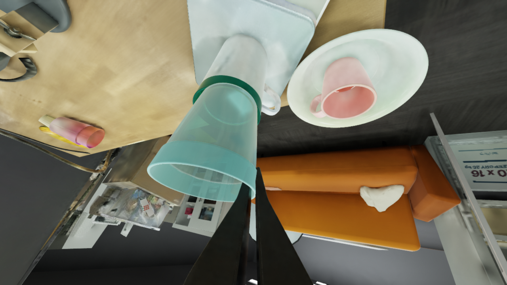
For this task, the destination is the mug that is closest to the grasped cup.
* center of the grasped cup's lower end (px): (229, 105)
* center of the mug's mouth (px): (226, 113)
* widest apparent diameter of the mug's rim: 67 px
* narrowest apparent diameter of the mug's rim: 40 px
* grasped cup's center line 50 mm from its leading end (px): (216, 148)
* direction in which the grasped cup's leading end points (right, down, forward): [0.14, -0.82, 0.55]
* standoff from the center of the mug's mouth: 3.2 mm
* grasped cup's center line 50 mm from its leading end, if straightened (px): (215, 150)
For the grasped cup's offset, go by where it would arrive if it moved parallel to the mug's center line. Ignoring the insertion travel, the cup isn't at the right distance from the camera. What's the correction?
Move it farther from the camera.
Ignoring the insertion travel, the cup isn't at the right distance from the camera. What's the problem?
It's too close to the camera.
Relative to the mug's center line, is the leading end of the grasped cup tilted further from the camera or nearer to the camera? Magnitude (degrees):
further, 4°
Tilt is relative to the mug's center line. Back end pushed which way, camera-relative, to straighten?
Away from the camera.
